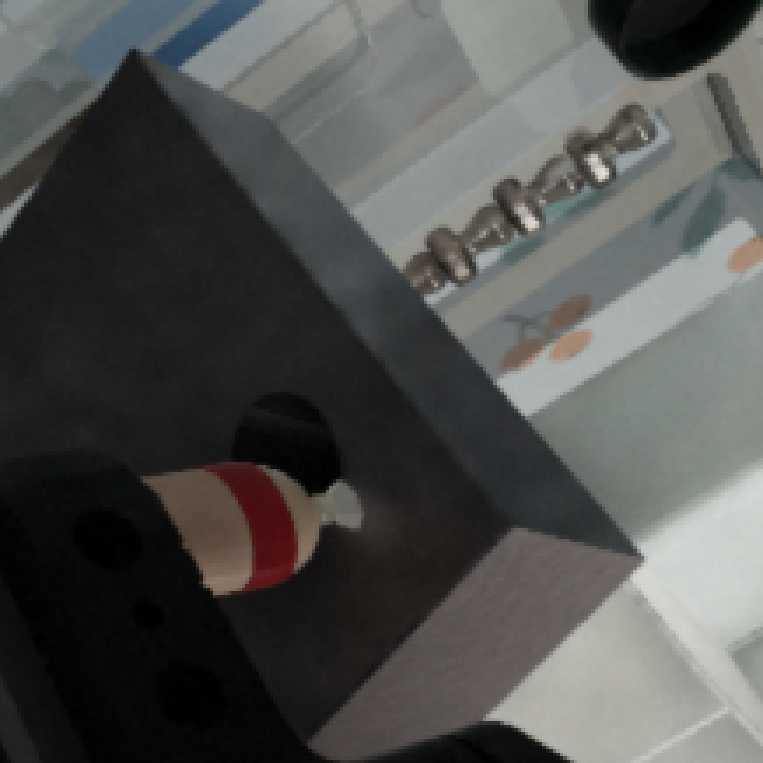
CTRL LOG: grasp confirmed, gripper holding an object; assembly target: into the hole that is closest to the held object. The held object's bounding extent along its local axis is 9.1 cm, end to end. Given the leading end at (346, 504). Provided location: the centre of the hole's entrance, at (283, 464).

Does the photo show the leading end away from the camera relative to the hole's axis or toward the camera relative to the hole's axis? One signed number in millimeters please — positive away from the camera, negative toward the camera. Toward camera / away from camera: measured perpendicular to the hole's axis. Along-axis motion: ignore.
-12
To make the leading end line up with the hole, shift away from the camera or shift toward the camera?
away
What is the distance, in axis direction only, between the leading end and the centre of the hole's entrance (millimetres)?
1
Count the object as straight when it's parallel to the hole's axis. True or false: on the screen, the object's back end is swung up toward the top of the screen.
False
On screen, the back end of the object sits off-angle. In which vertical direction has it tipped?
Down
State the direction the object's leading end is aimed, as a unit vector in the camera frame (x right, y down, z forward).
[0.82, -0.09, 0.56]
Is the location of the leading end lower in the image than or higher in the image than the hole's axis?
lower
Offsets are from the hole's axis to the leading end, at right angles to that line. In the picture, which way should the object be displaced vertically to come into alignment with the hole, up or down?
Up
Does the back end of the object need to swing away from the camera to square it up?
No
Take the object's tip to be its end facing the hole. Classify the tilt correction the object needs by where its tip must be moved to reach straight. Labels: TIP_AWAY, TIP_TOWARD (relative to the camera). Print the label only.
TIP_AWAY
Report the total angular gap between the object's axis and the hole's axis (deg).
20.4
